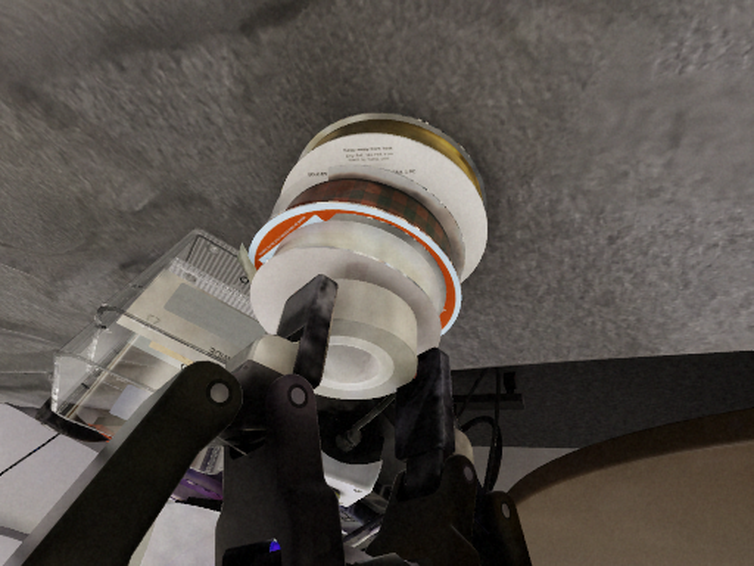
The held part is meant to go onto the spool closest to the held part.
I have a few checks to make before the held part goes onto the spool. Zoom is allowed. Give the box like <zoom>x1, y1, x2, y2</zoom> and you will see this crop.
<zoom>200, 100, 590, 490</zoom>
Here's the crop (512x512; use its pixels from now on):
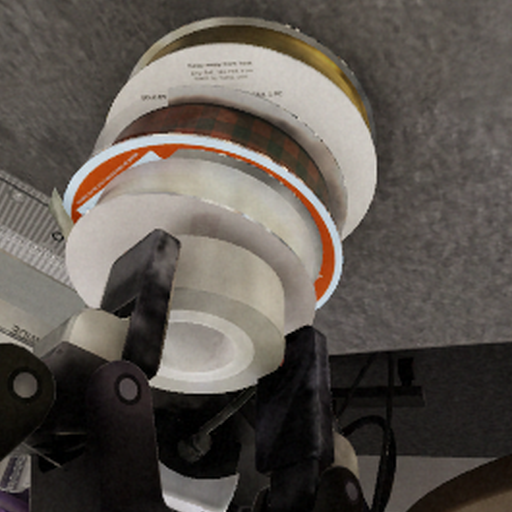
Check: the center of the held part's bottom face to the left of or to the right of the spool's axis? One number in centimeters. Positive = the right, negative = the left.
+0.3
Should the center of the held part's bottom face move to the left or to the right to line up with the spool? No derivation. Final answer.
left
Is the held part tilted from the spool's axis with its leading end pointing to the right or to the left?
left
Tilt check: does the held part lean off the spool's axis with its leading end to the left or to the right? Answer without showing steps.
left
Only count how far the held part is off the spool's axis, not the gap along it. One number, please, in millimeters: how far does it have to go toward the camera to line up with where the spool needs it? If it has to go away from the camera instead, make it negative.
-9 mm
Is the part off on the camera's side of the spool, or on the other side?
the camera's side
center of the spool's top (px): [188, 292]
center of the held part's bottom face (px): [196, 295]
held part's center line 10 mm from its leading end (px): [192, 323]
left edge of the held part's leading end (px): [106, 278]
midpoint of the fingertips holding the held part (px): [226, 292]
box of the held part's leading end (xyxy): [106, 234, 284, 343]
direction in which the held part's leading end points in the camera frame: [0.06, -0.73, 0.68]
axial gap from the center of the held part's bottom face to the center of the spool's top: 0.7 cm
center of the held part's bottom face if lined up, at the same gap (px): [182, 309]
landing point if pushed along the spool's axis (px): [201, 278]
